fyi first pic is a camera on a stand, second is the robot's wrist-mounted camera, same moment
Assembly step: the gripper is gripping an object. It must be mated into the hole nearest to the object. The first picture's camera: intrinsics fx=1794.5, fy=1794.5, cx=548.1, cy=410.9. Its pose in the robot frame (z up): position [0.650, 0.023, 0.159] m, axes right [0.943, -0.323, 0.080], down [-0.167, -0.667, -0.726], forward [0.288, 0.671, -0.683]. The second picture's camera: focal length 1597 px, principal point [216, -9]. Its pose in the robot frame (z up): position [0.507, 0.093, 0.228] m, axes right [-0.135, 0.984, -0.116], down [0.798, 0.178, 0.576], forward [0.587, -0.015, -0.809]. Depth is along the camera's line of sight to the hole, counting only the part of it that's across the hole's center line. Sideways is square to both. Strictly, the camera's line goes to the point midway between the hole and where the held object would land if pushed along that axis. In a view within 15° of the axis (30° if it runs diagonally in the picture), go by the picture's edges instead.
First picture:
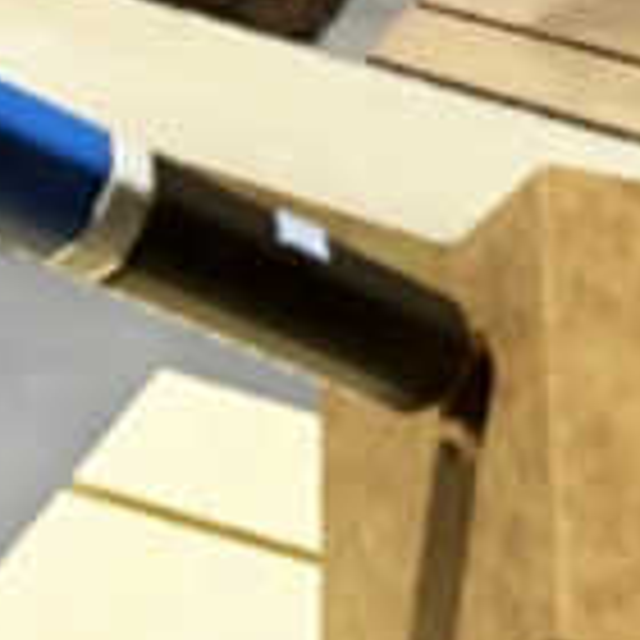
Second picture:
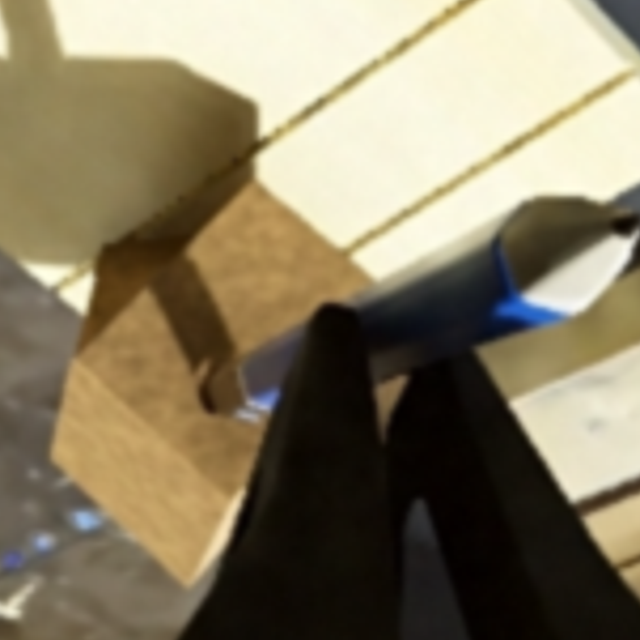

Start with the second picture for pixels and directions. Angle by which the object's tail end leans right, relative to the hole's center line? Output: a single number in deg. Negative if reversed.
7

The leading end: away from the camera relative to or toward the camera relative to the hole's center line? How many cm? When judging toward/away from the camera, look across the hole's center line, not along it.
Toward, 0.07 cm

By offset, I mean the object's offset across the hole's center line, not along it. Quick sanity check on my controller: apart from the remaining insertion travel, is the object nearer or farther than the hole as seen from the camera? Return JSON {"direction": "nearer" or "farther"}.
{"direction": "nearer"}

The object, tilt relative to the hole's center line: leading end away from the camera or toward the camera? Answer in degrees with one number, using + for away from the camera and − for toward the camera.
16

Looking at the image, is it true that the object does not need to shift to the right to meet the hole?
Yes

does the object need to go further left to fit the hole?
yes
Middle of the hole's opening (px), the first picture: [465, 397]
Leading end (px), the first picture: [450, 367]
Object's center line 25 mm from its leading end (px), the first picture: [88, 201]
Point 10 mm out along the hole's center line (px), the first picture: [312, 380]
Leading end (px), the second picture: [235, 392]
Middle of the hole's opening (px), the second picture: [224, 385]
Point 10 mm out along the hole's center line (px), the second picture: [237, 356]
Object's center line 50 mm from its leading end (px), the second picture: [318, 356]
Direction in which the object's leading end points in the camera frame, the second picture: [-0.17, 0.31, 0.94]
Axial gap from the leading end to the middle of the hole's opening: 0.10 cm
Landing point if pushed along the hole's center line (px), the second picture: [233, 395]
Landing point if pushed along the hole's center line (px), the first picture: [465, 368]

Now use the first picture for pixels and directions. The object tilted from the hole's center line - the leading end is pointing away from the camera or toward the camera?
Away

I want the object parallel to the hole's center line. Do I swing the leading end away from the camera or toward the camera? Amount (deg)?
Toward, 8°
